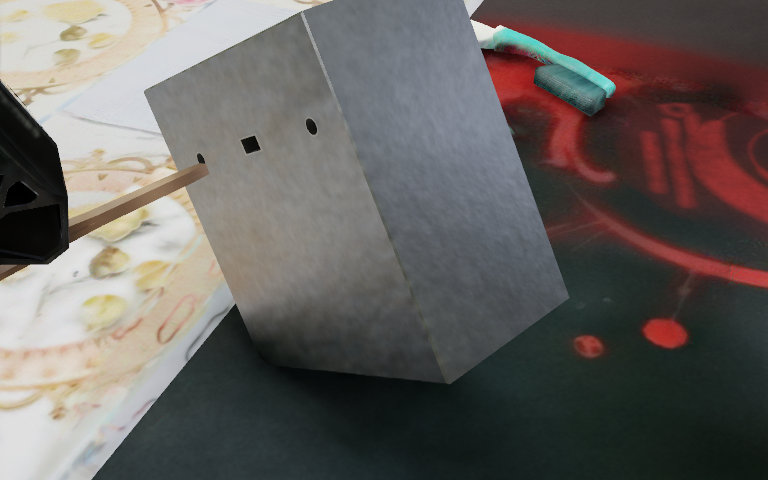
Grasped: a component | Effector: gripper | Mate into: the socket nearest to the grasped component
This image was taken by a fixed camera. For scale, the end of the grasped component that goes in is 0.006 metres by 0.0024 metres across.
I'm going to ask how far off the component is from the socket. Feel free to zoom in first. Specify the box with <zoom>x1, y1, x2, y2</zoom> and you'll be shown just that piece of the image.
<zoom>40, 30, 300, 290</zoom>
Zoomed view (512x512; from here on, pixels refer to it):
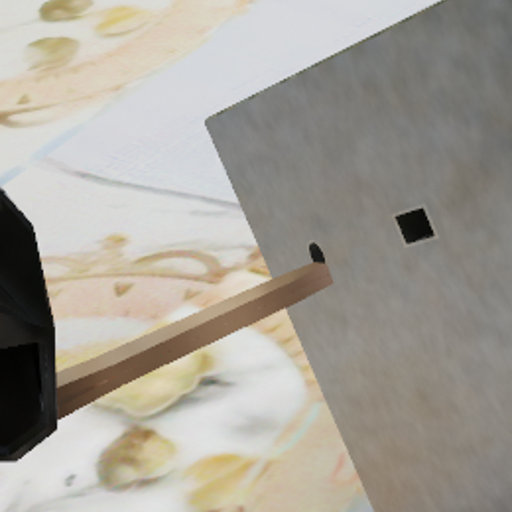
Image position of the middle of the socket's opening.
x=414, y=226
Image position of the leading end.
x=323, y=272
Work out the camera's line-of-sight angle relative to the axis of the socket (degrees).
61
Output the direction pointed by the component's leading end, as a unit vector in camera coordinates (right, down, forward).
[0.73, -0.43, 0.54]
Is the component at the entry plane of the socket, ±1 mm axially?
No
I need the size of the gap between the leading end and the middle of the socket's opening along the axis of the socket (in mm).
13
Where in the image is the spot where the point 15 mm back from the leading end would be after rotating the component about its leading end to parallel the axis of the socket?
x=209, y=322
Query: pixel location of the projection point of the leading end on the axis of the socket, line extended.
x=322, y=266
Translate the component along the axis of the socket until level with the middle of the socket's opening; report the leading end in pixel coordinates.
x=415, y=232
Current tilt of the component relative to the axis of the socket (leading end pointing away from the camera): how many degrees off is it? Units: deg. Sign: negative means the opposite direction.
-1
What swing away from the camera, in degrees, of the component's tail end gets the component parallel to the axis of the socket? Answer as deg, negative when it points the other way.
-1
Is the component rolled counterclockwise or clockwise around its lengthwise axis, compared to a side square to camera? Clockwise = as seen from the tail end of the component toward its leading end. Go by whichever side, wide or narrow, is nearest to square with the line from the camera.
Clockwise
